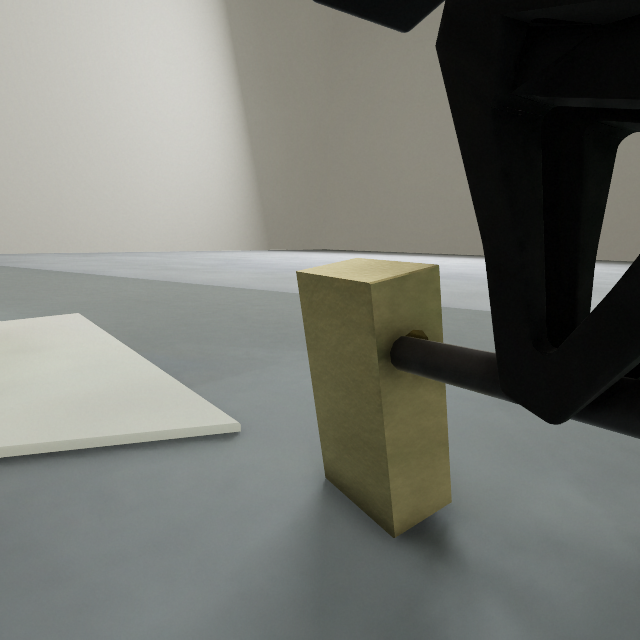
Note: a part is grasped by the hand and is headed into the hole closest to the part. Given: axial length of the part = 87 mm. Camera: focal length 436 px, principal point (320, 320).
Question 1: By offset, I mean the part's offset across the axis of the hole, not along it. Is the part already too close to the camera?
Yes
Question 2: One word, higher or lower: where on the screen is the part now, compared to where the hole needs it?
lower
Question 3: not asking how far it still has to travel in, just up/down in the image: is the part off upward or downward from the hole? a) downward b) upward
a
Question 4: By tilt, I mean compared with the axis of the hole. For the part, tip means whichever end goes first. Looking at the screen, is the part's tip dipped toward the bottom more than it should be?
Yes
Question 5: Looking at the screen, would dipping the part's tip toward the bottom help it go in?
No
